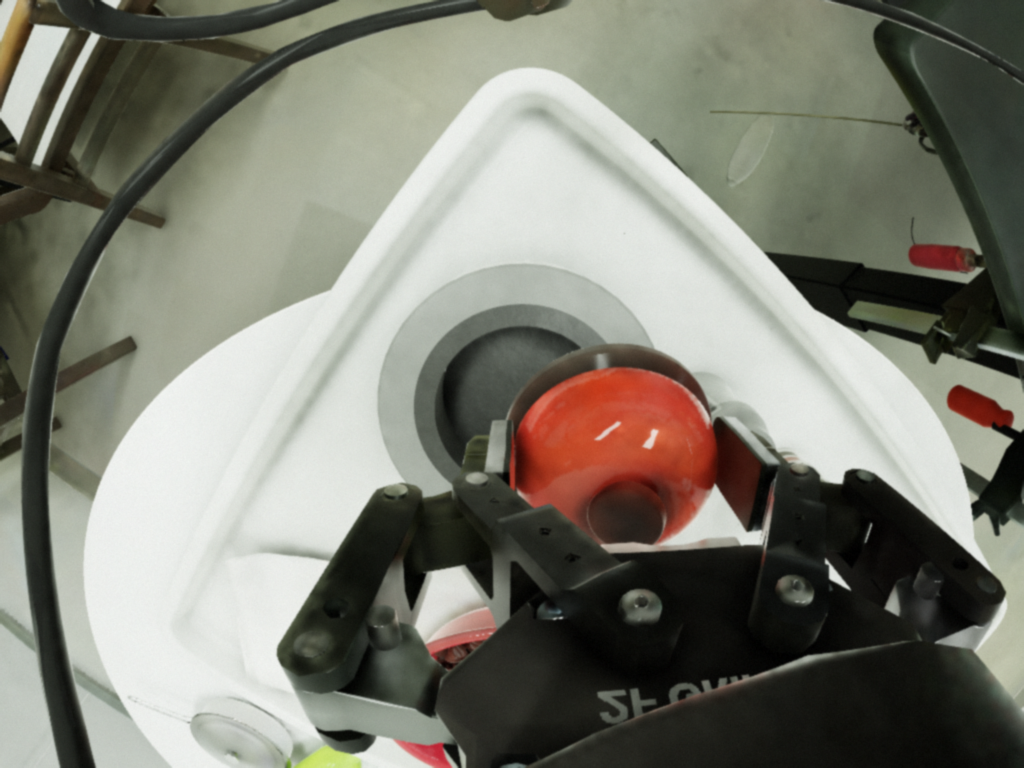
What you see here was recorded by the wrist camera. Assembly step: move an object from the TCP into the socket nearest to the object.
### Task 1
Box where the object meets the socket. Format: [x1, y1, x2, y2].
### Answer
[250, 130, 810, 690]
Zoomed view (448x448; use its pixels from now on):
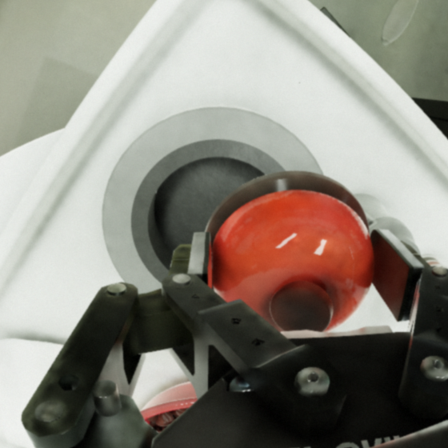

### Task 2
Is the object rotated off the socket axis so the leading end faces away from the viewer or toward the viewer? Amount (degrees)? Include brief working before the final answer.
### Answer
Leading end at [286, 245]
30 mm back along its center line: [297, 293]
If it were straight, that would be at [301, 275]
The difference has a component of 17.2 px away from the viewer
At about 2.33 px/mm, that's 17.2 / 2.33 = 7.4 mm
Its back end leans asin(7.4 / 30) = 14° that way, so its leading end points toward the viewer
Answer: 14° toward

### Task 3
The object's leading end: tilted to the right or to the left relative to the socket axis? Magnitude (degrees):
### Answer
5° right

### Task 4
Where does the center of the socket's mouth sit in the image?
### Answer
[217, 226]

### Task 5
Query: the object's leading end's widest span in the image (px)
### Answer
165

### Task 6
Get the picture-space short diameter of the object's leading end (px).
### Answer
131

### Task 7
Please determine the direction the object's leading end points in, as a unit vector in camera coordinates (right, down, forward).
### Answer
[0.02, -0.52, 0.86]

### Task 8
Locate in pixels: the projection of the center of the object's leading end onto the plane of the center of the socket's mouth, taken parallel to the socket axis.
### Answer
[272, 214]

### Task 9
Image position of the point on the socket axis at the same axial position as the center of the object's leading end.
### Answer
[219, 259]
